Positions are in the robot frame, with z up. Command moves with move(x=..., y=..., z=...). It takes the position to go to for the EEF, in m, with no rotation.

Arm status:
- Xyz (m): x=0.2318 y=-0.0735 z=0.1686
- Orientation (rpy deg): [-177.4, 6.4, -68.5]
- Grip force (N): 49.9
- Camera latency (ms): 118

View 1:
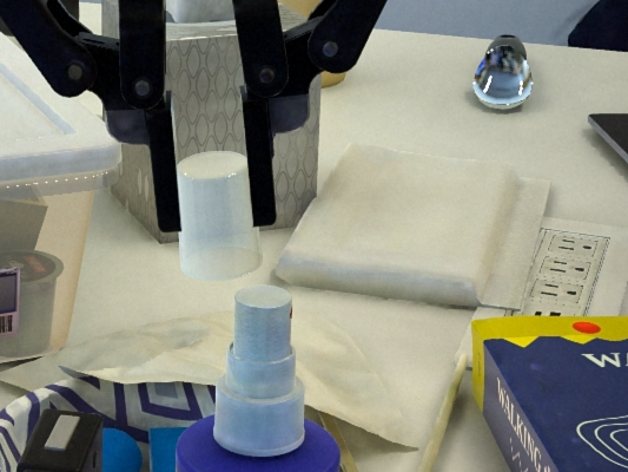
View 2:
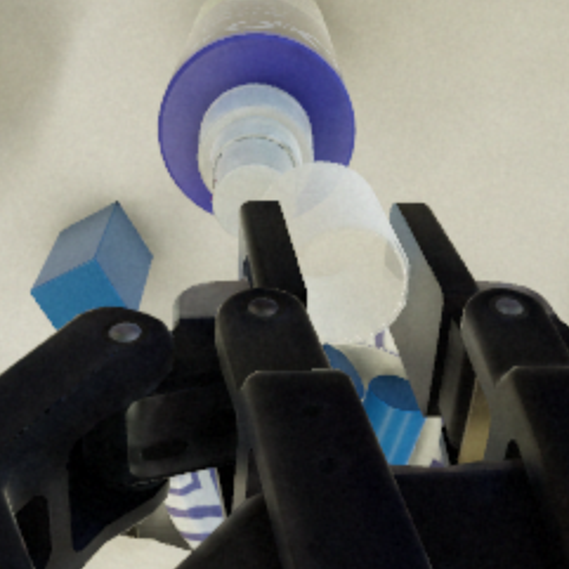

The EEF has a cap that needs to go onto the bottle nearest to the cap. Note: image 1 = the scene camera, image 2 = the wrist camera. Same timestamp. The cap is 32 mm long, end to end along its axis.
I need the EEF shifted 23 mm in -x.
move(x=0.2088, y=-0.0735, z=0.1686)
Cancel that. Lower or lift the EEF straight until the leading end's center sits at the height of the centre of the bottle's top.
move(x=0.2318, y=-0.0735, z=0.1581)
